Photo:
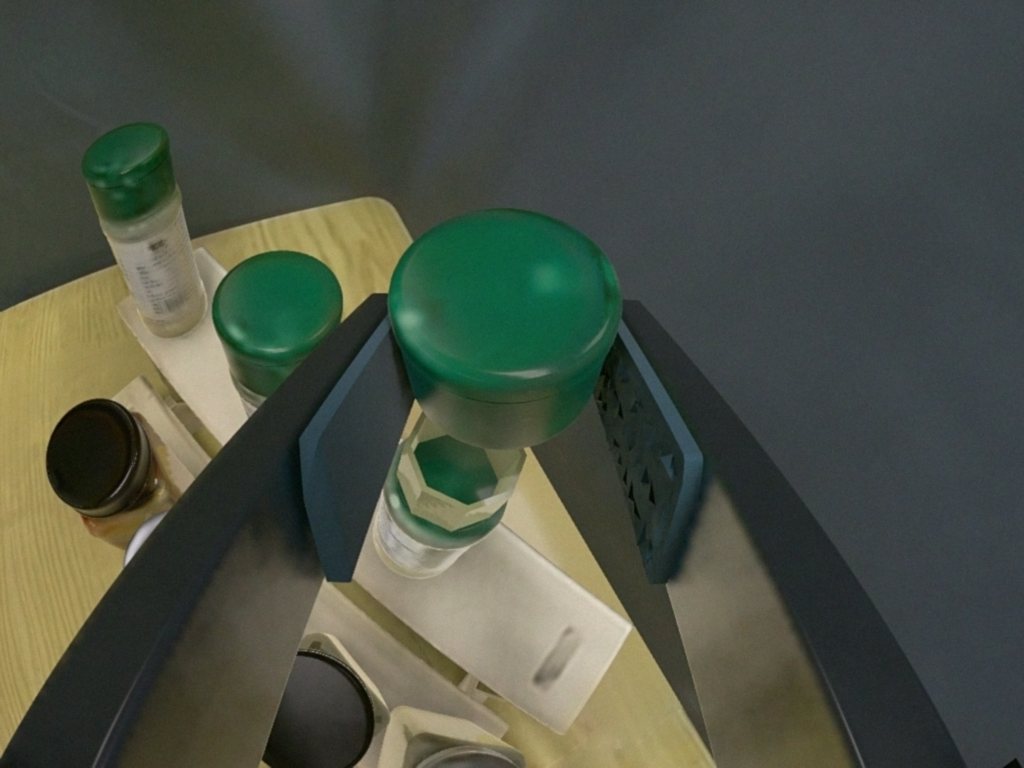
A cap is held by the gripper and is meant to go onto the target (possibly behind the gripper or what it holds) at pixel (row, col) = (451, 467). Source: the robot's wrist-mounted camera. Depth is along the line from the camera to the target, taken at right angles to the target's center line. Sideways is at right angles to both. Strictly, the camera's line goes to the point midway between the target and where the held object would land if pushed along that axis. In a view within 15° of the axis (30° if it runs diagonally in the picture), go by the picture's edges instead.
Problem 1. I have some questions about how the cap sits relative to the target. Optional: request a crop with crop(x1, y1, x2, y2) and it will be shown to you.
crop(350, 200, 690, 540)
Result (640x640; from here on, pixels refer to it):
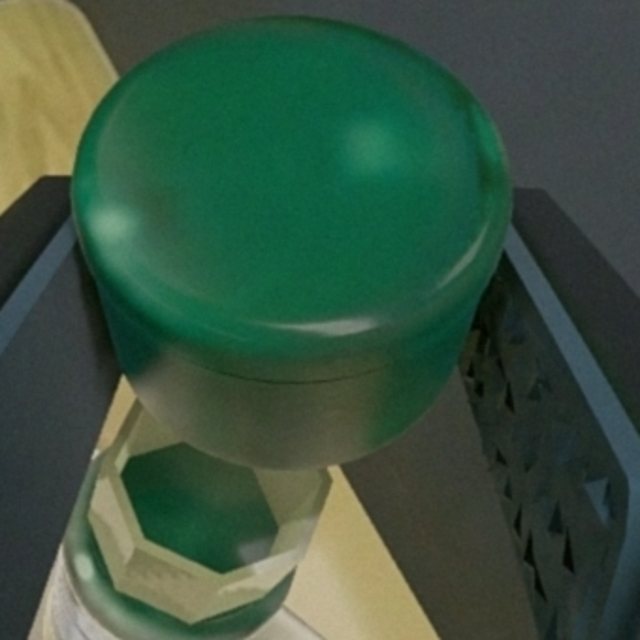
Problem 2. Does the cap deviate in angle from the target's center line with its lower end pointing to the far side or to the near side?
Far side
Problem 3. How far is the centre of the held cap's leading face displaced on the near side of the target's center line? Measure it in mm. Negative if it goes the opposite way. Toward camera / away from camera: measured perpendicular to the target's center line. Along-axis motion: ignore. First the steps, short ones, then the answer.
Lower end at (287, 308), target at (220, 472)
Gap along the axis ≈ 30.0 mm
Pushed straight on, it lands at (221, 433)
Its miss has a component of 34.5 px to the far side
Scale that way ≈ 7.25 px/mm
Offset = 34.5 / 7.25 = 4.8 mm
Answer: -4.8
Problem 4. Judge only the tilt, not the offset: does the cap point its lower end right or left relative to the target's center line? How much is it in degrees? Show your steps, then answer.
Lower end at (287, 308)
20 mm back along its center line: (292, 176)
If it were straight, that would be at (356, 180)
The difference has a component of 56.8 px left
At about 12.43 px/mm, that's 56.8 / 12.43 = 4.6 mm
Its back end leans asin(4.6 / 20) = 13° that way, so its lower end points right
Answer: Right, 13°
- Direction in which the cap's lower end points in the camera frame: [-0.03, 0.49, 0.87]
